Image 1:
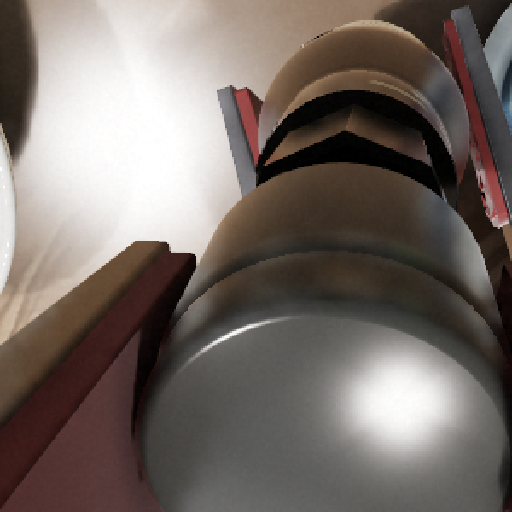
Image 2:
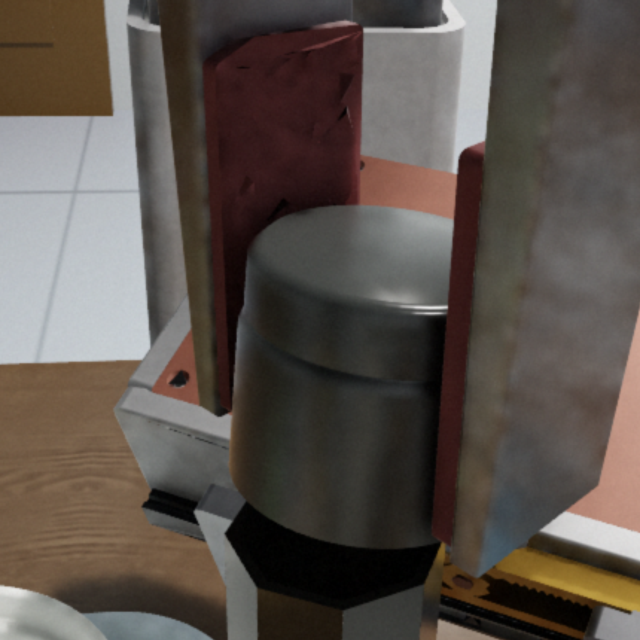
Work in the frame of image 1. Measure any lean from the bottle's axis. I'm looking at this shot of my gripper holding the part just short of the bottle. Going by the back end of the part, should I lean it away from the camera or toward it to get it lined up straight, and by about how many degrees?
Toward the camera, 7°

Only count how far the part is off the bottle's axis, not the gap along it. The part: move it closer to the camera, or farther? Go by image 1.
Closer

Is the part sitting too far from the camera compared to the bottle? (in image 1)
Yes

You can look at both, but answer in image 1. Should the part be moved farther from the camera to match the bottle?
No
